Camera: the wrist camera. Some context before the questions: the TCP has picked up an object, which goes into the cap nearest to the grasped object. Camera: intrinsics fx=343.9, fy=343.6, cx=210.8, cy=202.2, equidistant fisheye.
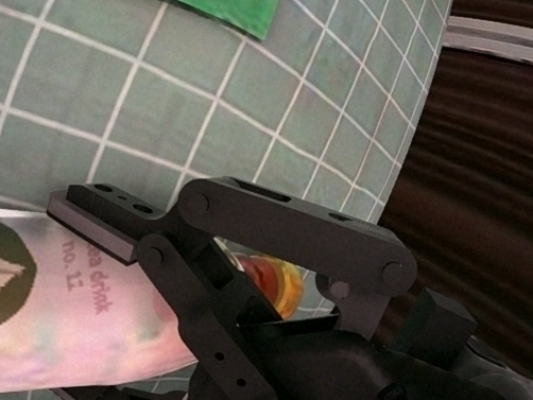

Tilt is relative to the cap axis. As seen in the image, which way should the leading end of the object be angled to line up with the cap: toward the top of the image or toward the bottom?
bottom

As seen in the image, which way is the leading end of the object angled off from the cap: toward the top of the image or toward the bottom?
top

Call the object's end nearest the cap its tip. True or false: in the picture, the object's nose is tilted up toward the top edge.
True

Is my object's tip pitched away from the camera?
Yes.

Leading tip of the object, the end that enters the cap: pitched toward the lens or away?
Away

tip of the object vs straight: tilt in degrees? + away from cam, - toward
+5°
